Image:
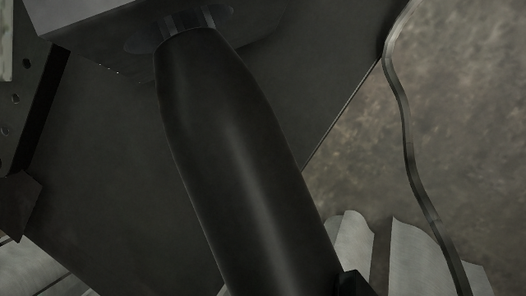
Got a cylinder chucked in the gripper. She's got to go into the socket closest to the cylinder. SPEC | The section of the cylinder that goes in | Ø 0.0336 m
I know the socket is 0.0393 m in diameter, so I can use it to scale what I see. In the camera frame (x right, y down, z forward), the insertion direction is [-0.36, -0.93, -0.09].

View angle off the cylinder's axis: 69.3°
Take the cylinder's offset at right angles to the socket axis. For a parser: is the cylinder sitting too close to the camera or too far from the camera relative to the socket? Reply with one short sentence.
It is too far from the camera.
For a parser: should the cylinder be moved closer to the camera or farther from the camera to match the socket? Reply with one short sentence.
It should be moved closer to the camera.
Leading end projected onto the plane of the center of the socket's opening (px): (182, 34)
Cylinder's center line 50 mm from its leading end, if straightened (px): (237, 172)
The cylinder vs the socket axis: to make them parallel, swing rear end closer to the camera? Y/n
No
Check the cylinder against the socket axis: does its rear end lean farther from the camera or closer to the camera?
Closer
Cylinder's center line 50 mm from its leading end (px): (239, 172)
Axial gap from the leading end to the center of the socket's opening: 3.0 mm
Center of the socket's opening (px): (180, 31)
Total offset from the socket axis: 4.9 mm
